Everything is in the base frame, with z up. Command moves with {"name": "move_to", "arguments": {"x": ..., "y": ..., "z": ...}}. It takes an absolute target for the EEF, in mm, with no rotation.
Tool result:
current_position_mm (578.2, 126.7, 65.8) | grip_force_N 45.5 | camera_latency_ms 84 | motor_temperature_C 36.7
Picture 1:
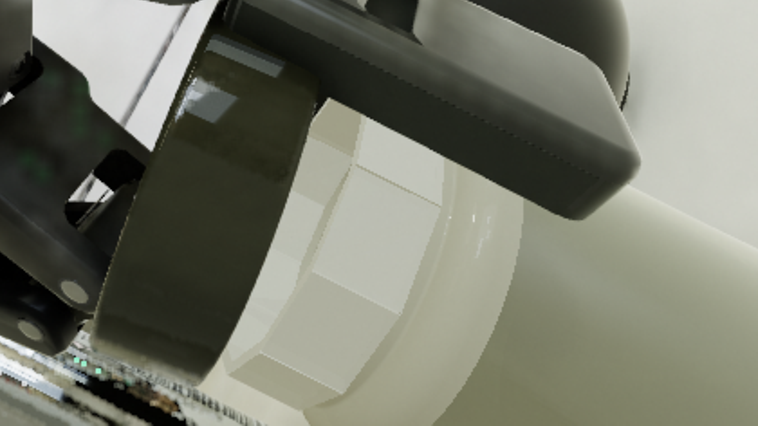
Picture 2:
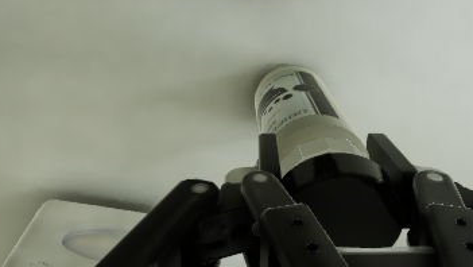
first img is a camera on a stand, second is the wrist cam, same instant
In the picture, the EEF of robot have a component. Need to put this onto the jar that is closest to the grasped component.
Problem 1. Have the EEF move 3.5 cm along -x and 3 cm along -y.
{"name": "move_to", "arguments": {"x": 543.2, "y": 96.7, "z": 65.8}}
